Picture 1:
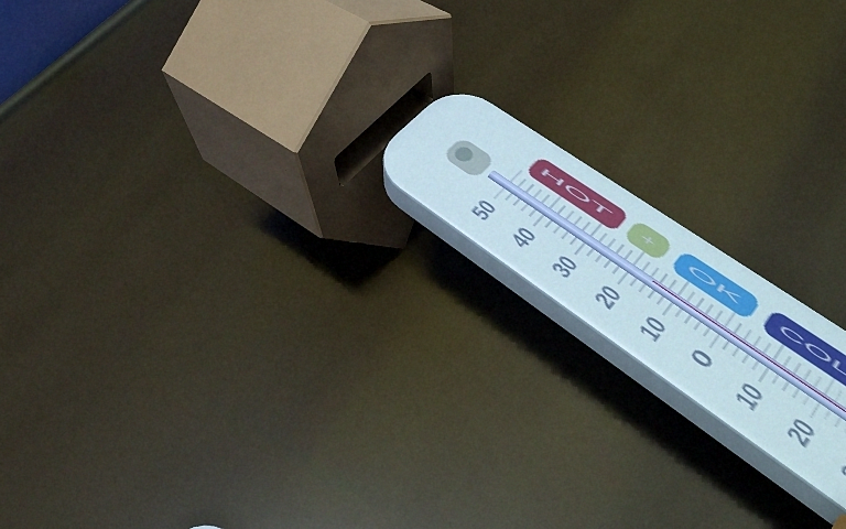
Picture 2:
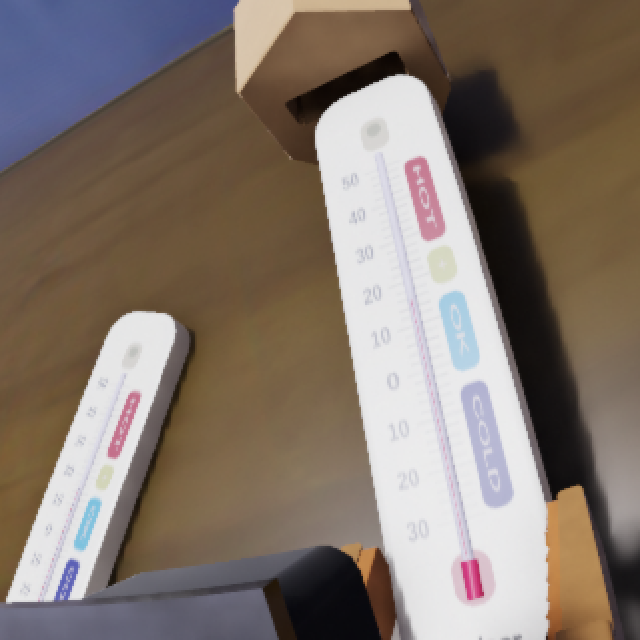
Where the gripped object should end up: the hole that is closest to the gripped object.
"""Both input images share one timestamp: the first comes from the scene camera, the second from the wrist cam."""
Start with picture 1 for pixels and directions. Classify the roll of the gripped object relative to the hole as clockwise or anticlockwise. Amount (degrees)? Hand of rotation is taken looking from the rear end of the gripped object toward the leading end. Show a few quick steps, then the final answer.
Across its leading end, its midline runs from (379, 160) to (441, 103)
Matched to the hole, that would run from (379, 159) to (441, 104)
So it's rolled about 0°
So: 0°
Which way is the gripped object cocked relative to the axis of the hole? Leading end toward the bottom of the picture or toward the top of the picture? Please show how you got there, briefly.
Leading end at (411, 131)
50 mm back along its center line: (598, 259)
If it were straight, that would be at (607, 240)
The difference has a component of 20.9 px toward the bottom of the picture
At about 5.09 px/mm, that's 20.9 / 5.09 = 4.1 mm
Its rear end leans asin(4.1 / 50) = 5° that way, so its leading end points toward the top of the picture
So: up
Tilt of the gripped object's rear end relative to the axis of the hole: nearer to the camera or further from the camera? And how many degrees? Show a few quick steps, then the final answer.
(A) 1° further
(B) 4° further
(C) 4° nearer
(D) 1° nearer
Leading end at (411, 131)
50 mm back along its center line: (598, 259)
If it were straight, that would be at (607, 240)
The difference has a component of 4.0 px further from the camera
At about 1.04 px/mm, that's 4.0 / 1.04 = 3.8 mm
Its rear end leans asin(3.8 / 50) = 4° that way, so its leading end points nearer to the camera
So: B
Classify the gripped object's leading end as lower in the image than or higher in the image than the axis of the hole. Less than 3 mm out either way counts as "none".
none
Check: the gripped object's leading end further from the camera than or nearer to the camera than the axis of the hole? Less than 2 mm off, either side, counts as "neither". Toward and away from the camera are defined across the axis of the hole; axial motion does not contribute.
further
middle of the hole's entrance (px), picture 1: (386, 128)
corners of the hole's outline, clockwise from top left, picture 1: (333, 158), (430, 70), (433, 102), (340, 188)
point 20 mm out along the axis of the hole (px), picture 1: (459, 170)
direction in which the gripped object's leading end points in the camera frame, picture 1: [-0.76, -0.57, 0.30]
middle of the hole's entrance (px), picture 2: (346, 89)
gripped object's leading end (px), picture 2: (369, 96)
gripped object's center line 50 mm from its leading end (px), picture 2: (410, 263)
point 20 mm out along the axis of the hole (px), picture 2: (358, 141)
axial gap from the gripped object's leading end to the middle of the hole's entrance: 2.9 mm
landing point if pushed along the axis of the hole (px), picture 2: (367, 89)
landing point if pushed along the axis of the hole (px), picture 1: (401, 125)
